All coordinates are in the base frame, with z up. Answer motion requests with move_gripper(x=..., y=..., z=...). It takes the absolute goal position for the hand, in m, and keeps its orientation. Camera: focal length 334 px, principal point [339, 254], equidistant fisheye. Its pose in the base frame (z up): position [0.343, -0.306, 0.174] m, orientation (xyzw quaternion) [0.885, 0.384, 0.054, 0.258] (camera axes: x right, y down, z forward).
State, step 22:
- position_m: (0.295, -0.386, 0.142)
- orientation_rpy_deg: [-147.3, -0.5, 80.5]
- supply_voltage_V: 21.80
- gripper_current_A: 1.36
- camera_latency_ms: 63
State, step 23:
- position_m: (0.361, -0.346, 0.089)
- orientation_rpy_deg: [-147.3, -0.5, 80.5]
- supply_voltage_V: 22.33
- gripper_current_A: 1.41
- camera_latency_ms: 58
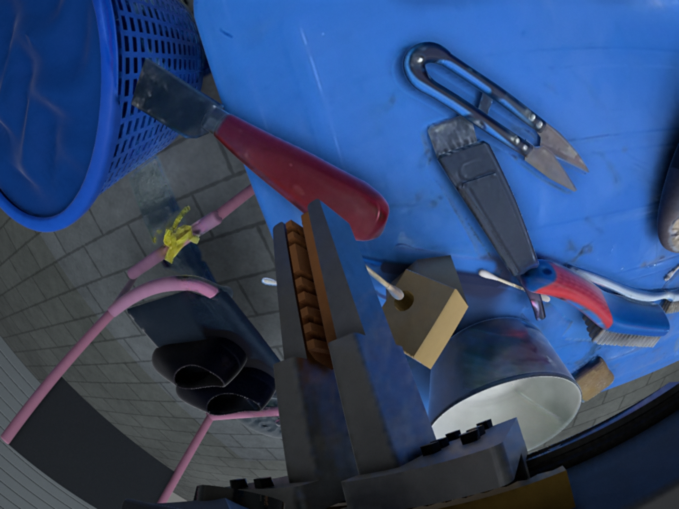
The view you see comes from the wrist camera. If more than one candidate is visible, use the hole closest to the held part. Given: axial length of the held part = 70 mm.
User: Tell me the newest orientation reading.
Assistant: [-147.3, -0.5, 80.5]
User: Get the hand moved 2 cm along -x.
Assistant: move_gripper(x=0.341, y=-0.346, z=0.089)
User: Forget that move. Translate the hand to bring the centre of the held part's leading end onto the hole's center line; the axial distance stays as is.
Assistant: move_gripper(x=0.360, y=-0.347, z=0.087)
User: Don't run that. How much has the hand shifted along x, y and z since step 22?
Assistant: (0.066, 0.040, -0.053)
